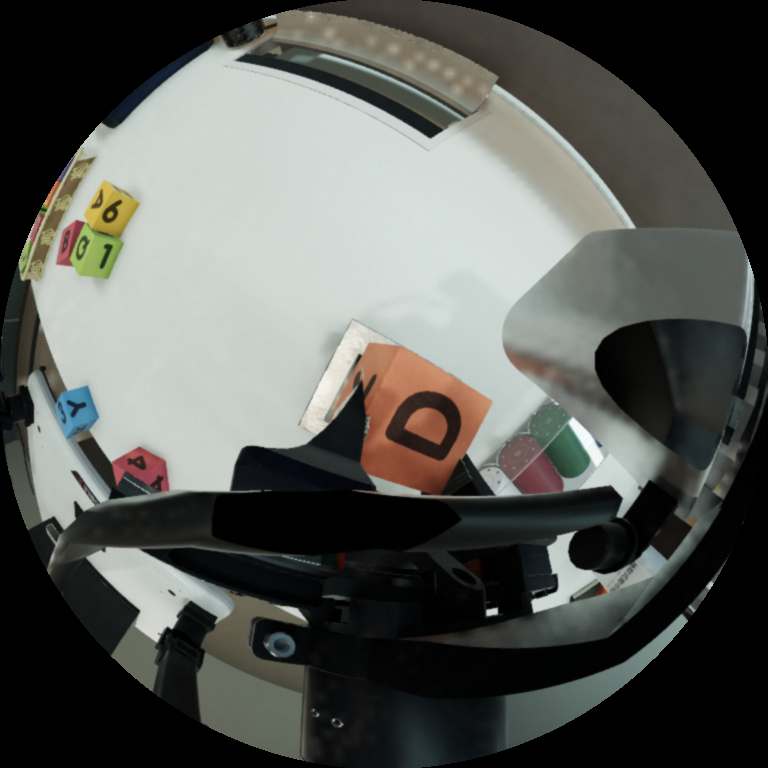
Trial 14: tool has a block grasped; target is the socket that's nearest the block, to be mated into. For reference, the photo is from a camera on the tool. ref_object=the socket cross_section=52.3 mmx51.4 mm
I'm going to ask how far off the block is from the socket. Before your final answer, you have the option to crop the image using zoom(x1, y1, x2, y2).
zoom(250, 270, 500, 520)
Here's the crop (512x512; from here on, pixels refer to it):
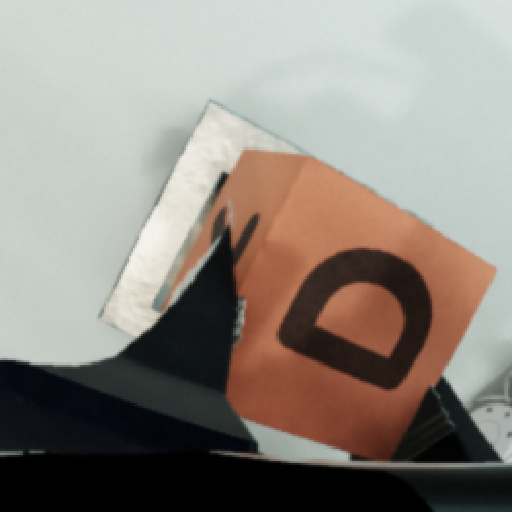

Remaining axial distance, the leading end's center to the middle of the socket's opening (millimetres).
Can't tell exactly from this far: roughly 20 to 38 mm. A closer look would settle it.
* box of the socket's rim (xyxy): [149, 169, 365, 378]
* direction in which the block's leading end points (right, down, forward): [-0.28, -0.17, 0.94]

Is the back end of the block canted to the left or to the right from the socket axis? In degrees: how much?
15° right

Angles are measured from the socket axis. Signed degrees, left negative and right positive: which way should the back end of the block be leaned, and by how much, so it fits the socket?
-15°
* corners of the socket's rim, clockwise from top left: [221, 169], [365, 248], [287, 378], [149, 308]
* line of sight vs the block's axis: 22°

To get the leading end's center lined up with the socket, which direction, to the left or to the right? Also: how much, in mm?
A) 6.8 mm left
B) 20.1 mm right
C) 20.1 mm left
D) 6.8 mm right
A
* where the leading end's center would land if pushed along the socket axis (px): [277, 252]

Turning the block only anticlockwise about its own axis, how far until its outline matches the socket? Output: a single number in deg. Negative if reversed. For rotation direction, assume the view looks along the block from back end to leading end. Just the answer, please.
0

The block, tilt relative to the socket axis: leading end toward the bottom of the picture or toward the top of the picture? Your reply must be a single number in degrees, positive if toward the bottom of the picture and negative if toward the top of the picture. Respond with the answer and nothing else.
0

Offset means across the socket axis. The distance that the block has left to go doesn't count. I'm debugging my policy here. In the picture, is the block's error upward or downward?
Upward
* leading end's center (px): [280, 269]
